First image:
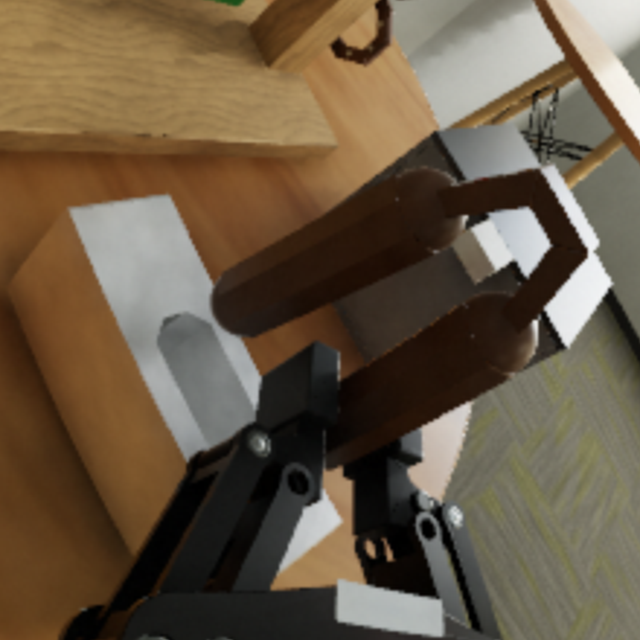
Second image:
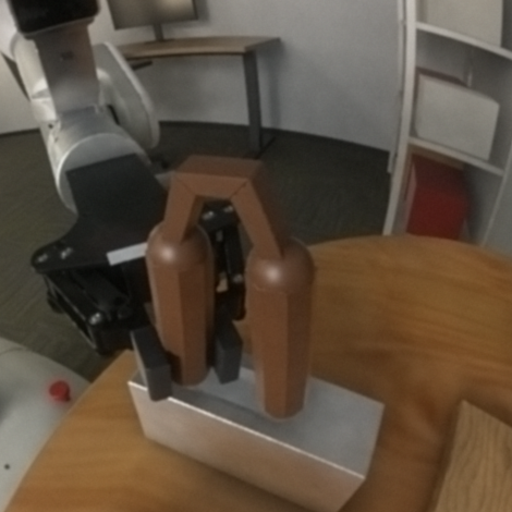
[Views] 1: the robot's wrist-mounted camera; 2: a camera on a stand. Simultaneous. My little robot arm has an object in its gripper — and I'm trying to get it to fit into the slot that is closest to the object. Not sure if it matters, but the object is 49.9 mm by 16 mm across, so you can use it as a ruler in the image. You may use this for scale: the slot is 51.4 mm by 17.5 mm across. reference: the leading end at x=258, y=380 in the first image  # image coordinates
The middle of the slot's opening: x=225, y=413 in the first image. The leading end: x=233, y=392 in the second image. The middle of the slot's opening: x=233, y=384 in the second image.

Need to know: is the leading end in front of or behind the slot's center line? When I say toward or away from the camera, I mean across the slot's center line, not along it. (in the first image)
Behind

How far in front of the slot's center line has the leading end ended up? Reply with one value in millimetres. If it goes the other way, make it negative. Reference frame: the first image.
-7.8

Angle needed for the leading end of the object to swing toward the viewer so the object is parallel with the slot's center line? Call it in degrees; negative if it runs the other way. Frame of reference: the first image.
-2

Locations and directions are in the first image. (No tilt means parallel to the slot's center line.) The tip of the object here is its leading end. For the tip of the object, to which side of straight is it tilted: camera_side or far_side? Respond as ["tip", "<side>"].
["tip", "camera_side"]

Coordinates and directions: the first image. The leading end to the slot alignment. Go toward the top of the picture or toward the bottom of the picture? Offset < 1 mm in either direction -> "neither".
Down

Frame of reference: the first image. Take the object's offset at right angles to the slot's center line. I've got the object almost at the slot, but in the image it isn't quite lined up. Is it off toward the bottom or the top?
top

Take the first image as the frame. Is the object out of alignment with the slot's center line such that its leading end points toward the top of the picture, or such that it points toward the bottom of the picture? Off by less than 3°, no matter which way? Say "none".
none

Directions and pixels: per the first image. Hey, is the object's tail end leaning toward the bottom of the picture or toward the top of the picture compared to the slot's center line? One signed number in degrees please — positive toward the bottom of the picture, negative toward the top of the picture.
+1

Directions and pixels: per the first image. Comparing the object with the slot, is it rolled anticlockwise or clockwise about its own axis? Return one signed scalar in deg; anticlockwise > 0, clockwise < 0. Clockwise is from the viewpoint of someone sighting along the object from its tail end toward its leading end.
+2

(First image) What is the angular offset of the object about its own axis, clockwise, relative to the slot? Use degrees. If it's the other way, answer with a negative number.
-2

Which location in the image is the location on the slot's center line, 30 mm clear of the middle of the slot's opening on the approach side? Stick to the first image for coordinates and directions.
x=311, y=368

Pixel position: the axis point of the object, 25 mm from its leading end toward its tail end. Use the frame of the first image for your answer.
x=335, y=341

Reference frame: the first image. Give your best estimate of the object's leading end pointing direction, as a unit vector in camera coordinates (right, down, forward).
[-0.70, 0.51, 0.50]

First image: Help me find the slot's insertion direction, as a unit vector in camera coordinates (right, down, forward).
[-0.67, 0.53, 0.52]

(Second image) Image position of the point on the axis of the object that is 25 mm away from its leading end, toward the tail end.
x=233, y=345

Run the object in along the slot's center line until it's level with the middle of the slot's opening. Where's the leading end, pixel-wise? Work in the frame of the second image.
x=233, y=403

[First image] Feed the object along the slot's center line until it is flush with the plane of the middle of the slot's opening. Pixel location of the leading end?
x=241, y=390
